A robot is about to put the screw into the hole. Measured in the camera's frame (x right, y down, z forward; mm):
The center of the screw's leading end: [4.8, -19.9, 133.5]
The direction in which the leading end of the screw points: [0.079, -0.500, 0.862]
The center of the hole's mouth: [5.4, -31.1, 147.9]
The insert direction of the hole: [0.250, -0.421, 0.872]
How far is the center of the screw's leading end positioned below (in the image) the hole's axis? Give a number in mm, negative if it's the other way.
3.8

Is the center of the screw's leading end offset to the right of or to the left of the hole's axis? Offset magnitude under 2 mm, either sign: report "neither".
right

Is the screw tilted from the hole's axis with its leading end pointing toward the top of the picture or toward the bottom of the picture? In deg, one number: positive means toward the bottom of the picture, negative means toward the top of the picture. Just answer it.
-4.3

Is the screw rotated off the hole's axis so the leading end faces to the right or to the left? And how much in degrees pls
9.9 degrees left
